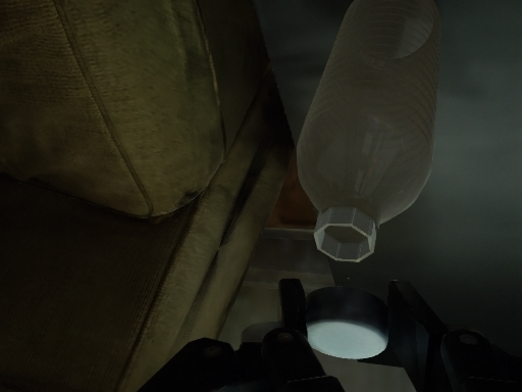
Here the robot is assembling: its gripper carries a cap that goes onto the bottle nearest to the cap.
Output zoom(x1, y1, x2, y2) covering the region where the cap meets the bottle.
zoom(240, 180, 450, 390)
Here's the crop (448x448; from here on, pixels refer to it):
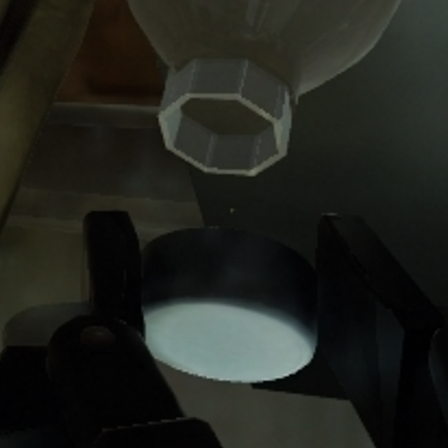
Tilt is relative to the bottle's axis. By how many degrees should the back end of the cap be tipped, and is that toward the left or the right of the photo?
4°, toward the left.
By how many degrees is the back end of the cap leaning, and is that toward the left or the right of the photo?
4°, toward the right.
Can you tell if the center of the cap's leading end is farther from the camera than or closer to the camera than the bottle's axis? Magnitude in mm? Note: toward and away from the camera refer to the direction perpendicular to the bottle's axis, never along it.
1.8 mm farther
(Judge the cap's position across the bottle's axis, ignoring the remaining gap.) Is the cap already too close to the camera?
No
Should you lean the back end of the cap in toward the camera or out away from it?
toward
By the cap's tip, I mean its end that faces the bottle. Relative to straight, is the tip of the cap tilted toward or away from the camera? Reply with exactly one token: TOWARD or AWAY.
TOWARD
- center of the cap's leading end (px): x=226, y=273
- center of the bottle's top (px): x=221, y=135
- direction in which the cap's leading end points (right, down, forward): [0.21, -0.74, 0.64]
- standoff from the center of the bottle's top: 27.6 mm
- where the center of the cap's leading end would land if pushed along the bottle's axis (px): x=248, y=147
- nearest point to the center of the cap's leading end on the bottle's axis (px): x=195, y=259
